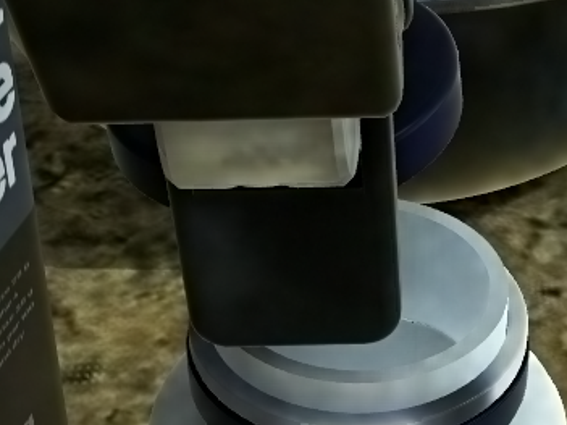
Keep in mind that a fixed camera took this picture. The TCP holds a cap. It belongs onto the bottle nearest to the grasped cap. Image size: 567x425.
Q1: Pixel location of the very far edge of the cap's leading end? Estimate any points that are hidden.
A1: [287, 23]
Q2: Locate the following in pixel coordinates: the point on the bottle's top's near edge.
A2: [363, 384]
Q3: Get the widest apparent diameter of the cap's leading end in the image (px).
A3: 353
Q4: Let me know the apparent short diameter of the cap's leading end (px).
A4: 198
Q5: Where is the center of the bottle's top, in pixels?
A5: [358, 283]
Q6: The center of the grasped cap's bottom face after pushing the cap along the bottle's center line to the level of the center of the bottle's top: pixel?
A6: [291, 217]
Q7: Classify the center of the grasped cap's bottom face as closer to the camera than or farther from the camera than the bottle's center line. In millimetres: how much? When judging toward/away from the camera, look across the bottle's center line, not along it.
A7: 12.4 mm farther
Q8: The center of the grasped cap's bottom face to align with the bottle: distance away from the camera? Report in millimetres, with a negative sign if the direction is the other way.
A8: -12.4
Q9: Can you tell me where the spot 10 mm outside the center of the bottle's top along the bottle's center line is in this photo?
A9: [358, 209]
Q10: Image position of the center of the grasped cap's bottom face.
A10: [287, 115]
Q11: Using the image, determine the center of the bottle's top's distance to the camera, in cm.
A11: 19.7 cm
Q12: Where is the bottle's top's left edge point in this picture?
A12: [205, 286]
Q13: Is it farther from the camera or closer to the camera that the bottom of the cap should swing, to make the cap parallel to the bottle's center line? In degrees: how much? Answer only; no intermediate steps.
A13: 1° closer
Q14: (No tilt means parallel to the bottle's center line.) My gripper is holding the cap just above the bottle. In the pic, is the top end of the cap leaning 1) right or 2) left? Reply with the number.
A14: 2
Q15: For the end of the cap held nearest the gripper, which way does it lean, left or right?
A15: left
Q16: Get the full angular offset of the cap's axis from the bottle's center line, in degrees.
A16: 7
